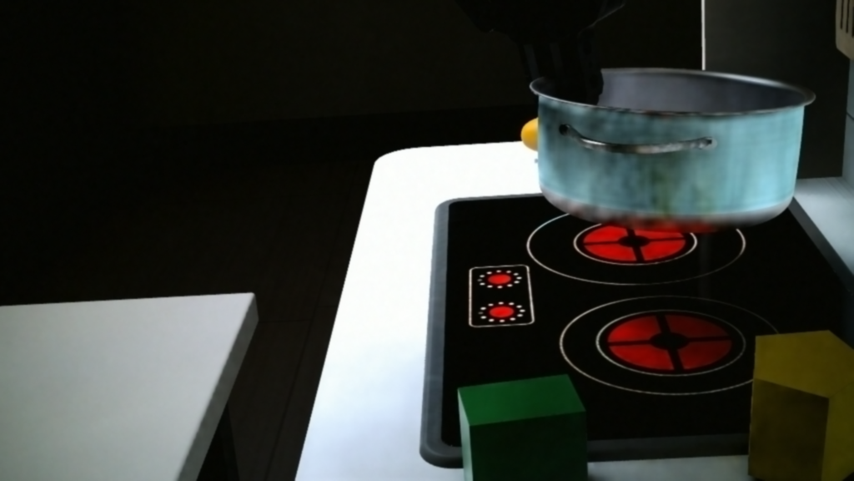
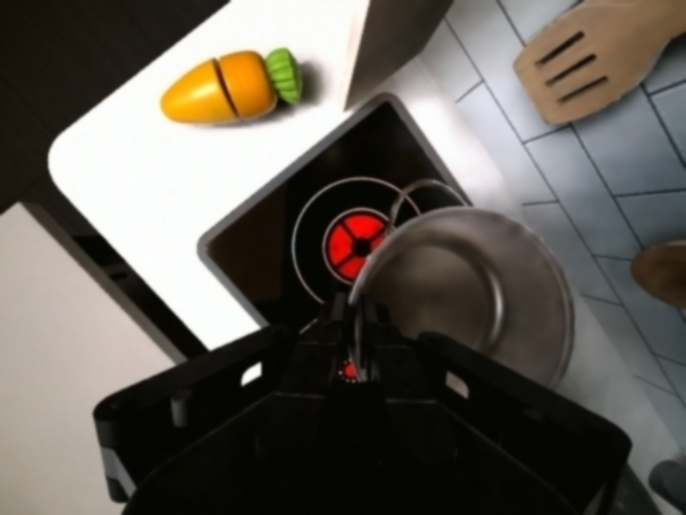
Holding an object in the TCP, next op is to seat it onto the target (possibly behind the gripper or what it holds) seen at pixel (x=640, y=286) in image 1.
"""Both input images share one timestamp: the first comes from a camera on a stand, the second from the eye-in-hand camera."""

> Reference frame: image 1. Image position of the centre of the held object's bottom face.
(662, 205)

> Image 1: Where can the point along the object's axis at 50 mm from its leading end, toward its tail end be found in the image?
(669, 94)

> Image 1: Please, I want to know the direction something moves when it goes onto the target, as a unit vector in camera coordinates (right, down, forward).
[0.07, 0.93, 0.37]

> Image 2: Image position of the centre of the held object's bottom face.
(425, 308)

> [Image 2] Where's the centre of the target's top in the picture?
(398, 304)

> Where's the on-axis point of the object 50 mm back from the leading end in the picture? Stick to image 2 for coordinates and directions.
(463, 324)

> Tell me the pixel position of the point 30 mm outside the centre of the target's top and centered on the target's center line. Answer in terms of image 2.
(410, 315)

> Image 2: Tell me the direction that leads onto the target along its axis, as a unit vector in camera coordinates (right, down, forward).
[-0.10, -0.11, 0.99]

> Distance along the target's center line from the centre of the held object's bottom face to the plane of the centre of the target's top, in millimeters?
38.8 mm

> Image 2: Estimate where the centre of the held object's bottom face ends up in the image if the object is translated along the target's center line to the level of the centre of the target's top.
(407, 295)

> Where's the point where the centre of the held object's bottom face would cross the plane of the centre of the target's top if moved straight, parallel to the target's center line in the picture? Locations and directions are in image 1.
(662, 284)

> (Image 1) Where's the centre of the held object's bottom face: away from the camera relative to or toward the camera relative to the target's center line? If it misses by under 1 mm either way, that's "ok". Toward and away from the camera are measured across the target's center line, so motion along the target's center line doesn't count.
away

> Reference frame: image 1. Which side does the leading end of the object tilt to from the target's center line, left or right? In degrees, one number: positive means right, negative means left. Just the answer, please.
-4

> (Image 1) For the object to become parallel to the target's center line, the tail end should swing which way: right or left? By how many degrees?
left, 4°

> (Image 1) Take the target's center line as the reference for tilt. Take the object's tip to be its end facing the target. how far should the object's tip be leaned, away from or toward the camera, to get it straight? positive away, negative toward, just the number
+6°

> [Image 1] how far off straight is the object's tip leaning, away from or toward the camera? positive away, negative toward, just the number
-6°

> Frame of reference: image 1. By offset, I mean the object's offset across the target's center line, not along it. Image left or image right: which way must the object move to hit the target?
Image left

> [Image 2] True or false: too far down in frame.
False

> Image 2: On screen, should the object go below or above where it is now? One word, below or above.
below
